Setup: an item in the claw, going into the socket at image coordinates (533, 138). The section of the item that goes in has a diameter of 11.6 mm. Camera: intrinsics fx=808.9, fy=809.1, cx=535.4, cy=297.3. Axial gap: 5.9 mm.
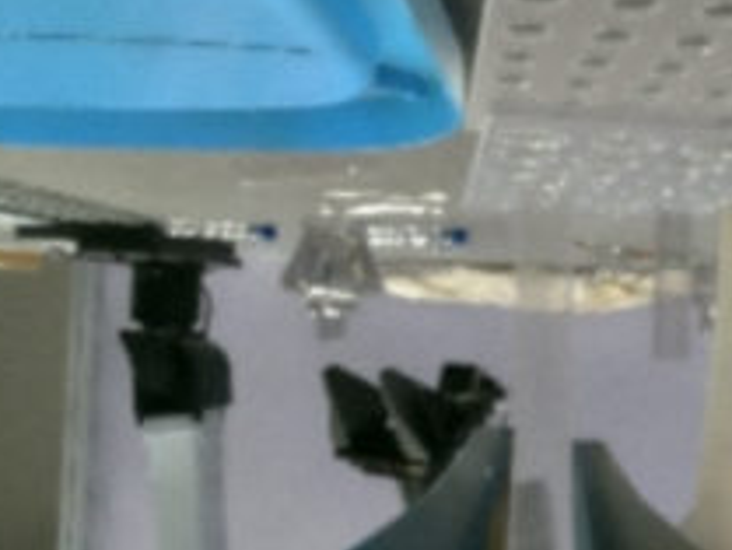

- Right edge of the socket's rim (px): (569, 139)
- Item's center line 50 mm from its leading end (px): (541, 423)
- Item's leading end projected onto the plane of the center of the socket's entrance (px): (547, 149)
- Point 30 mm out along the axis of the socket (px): (527, 294)
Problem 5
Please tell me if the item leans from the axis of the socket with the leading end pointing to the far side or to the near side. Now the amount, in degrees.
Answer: Far side, 17.0 degrees
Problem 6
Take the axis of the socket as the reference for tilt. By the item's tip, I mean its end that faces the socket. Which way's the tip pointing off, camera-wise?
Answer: Away from the camera.
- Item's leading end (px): (546, 178)
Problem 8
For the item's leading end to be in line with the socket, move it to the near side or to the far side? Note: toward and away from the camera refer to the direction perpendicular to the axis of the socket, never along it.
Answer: Near side
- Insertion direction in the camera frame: [0.04, -1.00, 0.03]
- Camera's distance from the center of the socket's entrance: 15.8 cm
